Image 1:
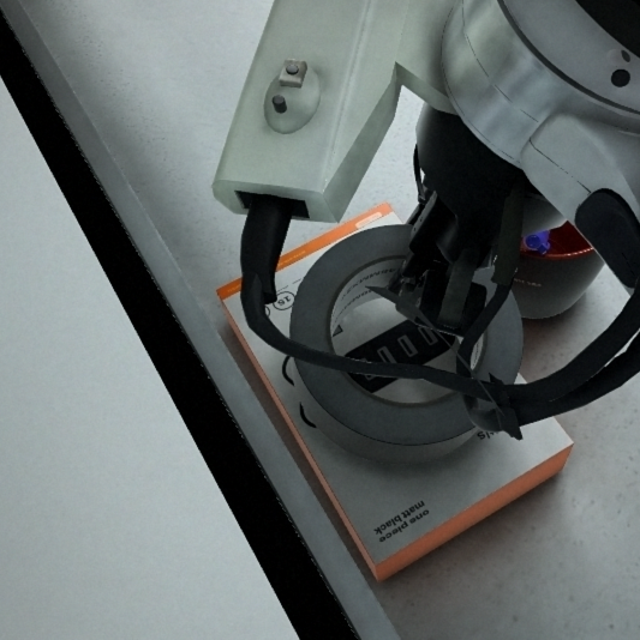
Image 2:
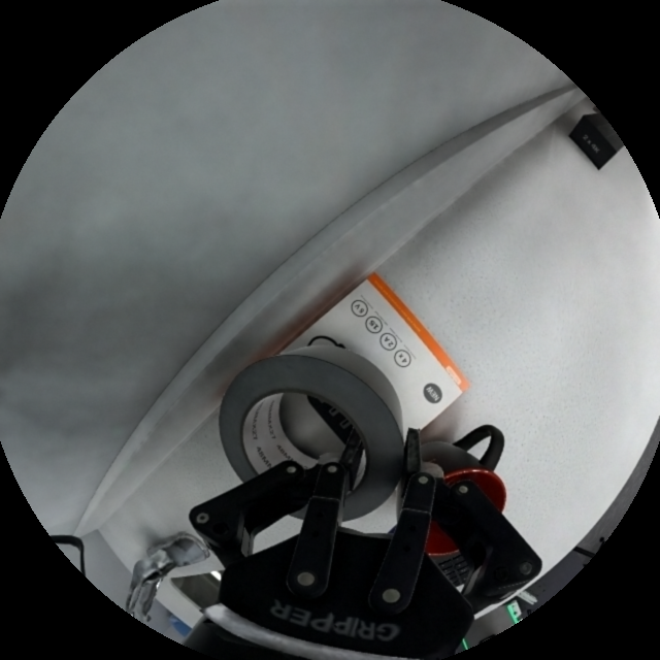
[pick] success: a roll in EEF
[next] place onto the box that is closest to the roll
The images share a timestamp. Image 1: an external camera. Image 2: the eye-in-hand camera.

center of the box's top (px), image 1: (381, 360)
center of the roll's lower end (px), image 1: (395, 359)
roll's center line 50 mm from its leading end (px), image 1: (406, 328)
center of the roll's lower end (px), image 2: (324, 420)
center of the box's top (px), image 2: (334, 405)
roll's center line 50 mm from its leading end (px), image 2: (299, 453)
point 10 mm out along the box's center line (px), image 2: (332, 407)
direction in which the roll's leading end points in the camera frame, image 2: [0.26, -0.05, 0.96]
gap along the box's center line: 14.7 mm
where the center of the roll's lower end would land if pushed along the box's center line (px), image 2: (327, 416)
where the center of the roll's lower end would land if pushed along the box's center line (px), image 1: (396, 371)
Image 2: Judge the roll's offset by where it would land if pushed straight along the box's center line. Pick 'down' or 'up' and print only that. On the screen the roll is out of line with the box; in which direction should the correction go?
up
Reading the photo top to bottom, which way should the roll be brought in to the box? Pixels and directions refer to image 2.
Toward the top
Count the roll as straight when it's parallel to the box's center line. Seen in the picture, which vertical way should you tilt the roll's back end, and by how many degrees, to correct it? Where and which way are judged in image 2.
Up, 8°
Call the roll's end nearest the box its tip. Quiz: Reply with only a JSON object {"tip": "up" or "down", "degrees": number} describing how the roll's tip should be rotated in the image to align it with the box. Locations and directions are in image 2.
{"tip": "down", "degrees": 8}
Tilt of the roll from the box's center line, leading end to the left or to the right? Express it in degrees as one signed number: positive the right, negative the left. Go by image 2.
6
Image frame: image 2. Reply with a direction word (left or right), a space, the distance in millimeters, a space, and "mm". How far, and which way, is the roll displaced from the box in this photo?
left 5.5 mm
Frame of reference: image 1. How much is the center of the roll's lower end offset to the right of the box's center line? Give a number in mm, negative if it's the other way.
8.1
